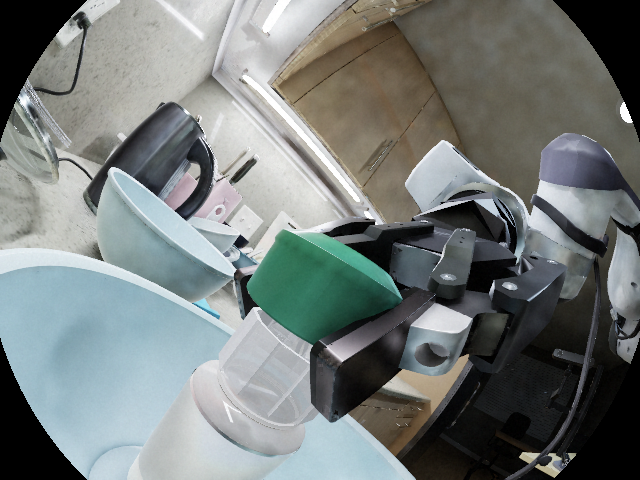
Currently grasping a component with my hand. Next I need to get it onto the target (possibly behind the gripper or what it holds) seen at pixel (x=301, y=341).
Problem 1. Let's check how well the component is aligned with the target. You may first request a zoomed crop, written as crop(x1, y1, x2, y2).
crop(210, 220, 400, 410)
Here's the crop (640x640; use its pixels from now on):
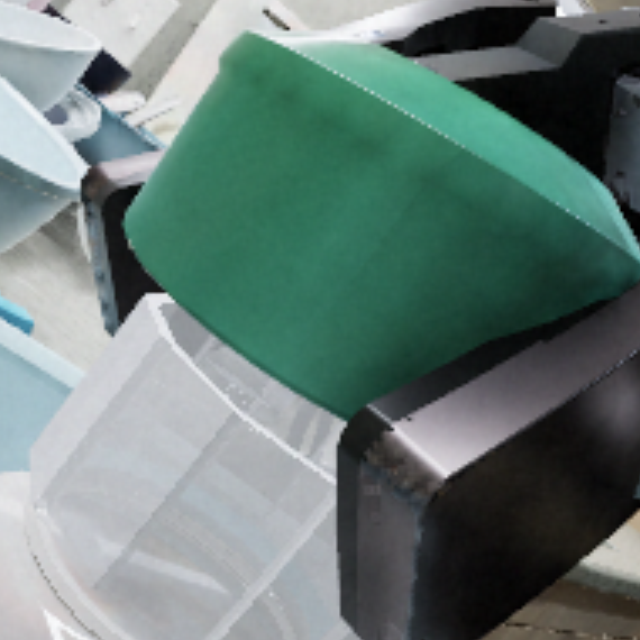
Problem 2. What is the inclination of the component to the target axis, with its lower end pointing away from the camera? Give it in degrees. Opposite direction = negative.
6
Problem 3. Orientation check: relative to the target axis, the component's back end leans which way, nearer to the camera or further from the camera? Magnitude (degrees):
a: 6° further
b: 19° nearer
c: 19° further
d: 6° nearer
d
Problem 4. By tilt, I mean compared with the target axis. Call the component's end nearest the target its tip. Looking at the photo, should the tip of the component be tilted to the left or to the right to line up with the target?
To the left.
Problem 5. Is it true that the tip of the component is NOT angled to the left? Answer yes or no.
yes
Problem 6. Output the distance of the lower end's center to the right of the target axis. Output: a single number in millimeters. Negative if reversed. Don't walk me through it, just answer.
-3
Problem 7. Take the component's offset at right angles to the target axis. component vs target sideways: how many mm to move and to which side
3 mm, right
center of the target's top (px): (309, 409)
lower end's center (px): (323, 340)
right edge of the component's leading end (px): (518, 459)
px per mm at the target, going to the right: 11.5
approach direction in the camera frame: [-0.59, 0.78, -0.21]
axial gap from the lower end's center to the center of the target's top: 6 mm
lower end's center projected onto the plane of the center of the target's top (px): (283, 393)
